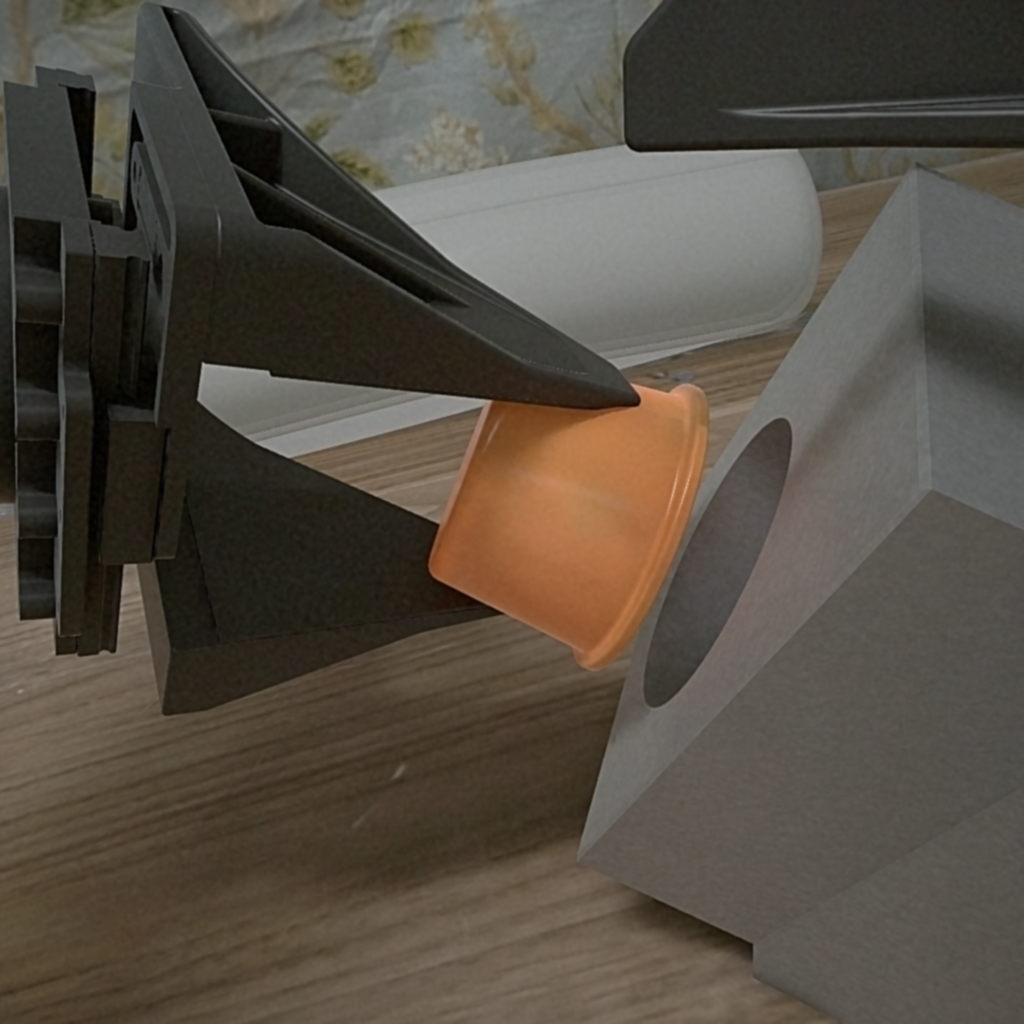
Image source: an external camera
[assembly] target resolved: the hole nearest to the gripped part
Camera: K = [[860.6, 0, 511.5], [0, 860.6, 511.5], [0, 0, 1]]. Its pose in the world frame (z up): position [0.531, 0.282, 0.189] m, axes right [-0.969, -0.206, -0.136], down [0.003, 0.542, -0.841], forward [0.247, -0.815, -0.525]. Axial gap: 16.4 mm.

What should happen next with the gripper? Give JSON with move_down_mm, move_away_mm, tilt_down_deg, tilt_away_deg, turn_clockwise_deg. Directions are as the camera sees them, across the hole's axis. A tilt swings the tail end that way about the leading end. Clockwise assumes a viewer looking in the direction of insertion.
{"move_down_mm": 0.2, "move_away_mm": -0.3, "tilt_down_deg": -4, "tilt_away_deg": 7, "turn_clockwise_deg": 0}
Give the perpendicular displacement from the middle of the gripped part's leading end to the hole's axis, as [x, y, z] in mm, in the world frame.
[0.0, 0.3, 0.0]
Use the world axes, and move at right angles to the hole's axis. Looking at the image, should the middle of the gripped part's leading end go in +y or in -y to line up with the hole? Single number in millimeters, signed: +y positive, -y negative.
0.3
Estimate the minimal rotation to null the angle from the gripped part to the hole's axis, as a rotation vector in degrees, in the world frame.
[4, 1, -7]
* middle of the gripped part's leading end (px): (639, 527)
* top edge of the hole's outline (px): (778, 418)
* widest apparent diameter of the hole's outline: 318 px
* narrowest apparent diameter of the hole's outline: 70 px
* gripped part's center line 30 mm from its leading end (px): (505, 477)
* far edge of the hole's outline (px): (685, 549)
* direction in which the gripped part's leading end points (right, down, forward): [0.93, 0.34, 0.10]
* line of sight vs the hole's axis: 78°
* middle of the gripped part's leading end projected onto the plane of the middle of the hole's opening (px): (711, 560)
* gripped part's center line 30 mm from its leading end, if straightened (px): (508, 468)
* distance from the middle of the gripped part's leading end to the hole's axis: 0.3 mm
